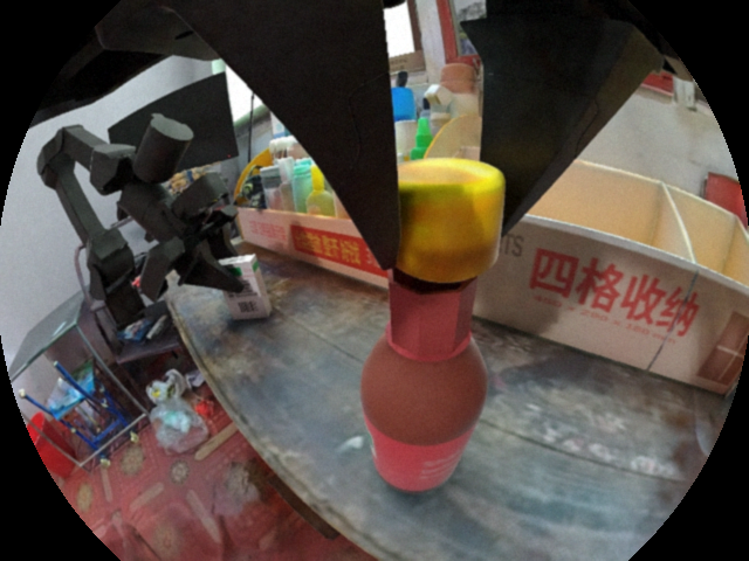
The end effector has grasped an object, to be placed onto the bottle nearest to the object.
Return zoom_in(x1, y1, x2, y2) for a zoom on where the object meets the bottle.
zoom_in(330, 110, 540, 320)
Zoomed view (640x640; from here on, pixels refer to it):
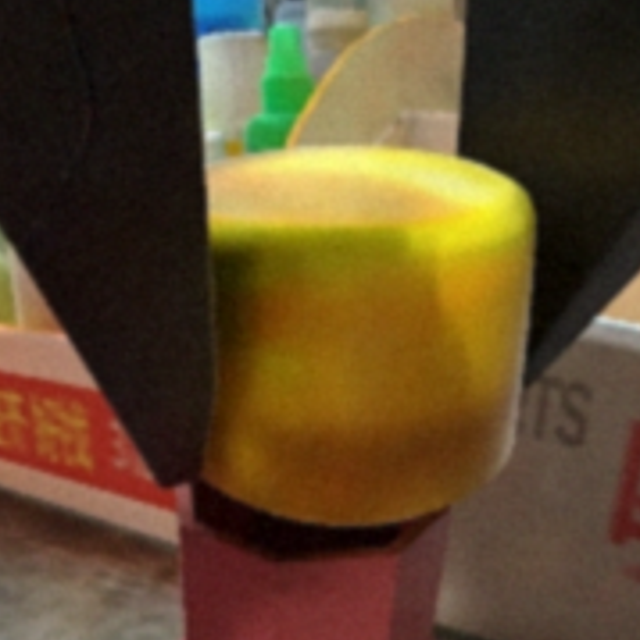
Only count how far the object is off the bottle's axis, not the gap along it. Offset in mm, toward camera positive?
-3 mm
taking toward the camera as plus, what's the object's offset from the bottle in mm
-3 mm
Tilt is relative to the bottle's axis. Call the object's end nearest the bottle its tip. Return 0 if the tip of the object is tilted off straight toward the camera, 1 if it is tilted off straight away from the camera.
1
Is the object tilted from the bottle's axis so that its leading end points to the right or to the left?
Right
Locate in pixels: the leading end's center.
x=344, y=434
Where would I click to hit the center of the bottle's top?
x=309, y=489
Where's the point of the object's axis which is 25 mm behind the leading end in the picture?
x=340, y=193
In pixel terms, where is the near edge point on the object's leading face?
x=344, y=536
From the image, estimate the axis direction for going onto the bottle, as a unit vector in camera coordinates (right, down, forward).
[0.07, 0.87, 0.48]
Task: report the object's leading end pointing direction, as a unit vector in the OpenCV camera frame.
[0.14, 0.79, 0.60]
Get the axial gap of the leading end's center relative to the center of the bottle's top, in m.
0.005 m
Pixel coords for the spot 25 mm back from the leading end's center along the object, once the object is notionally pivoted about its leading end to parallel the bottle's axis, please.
x=347, y=186
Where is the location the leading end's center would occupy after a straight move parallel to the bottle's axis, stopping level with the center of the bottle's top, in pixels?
x=342, y=477
